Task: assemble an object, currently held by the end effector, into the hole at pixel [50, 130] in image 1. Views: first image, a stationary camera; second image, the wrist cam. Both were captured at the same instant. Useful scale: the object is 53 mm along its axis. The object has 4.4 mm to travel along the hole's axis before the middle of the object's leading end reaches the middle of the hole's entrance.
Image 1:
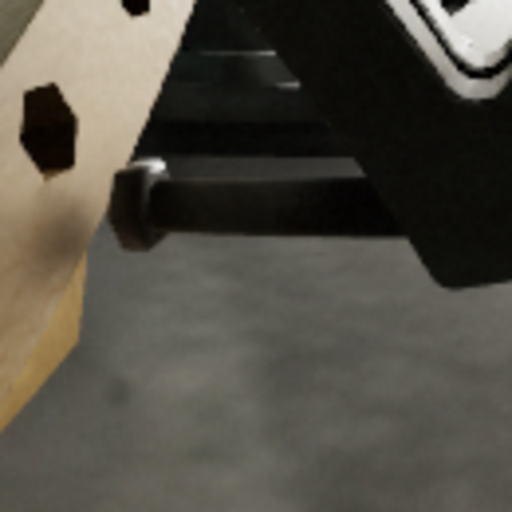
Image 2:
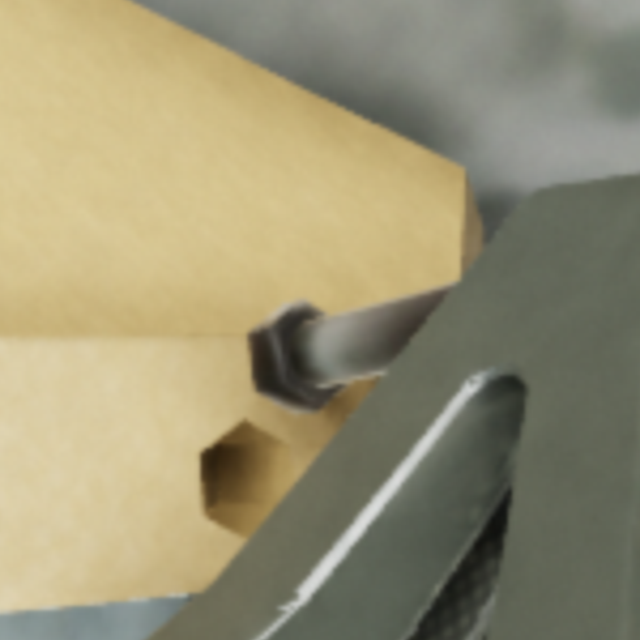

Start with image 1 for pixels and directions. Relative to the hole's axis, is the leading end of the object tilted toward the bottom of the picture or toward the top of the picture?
Up
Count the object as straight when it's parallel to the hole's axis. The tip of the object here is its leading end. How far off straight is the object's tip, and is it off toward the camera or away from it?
2°, toward the camera
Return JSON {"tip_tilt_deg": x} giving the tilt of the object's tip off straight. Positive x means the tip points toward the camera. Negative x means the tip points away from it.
{"tip_tilt_deg": 2}
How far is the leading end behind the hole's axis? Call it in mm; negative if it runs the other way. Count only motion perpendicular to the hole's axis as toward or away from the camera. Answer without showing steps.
5.4
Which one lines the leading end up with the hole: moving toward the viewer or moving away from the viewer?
Toward
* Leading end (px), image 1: [124, 204]
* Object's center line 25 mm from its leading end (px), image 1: [360, 207]
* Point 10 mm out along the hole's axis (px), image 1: [132, 115]
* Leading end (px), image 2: [284, 361]
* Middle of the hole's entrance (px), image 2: [247, 480]
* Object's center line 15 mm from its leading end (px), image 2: [404, 332]
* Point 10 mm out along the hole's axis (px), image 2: [319, 484]
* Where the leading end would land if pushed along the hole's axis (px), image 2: [253, 362]
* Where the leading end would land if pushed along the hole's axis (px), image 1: [90, 208]
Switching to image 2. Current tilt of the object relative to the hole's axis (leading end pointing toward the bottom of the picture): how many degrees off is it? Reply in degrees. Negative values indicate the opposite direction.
7
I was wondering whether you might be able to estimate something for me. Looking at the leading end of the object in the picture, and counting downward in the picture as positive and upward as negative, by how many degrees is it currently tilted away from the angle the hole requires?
+7°
